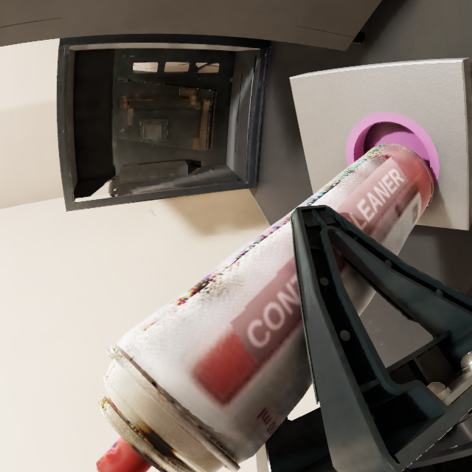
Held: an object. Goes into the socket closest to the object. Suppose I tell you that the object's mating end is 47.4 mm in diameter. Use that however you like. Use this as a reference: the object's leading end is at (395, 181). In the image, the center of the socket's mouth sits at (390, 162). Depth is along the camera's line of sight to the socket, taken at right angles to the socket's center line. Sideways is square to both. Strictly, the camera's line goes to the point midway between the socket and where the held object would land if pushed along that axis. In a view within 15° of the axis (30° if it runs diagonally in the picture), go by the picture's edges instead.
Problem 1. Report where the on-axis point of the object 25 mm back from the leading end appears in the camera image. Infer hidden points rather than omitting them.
(377, 200)
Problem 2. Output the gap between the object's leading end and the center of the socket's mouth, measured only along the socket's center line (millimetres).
3.4
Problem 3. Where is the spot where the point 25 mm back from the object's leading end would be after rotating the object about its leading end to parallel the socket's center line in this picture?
(377, 200)
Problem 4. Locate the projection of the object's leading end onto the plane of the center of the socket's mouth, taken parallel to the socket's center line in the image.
(397, 179)
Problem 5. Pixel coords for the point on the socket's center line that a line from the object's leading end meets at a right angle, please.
(387, 164)
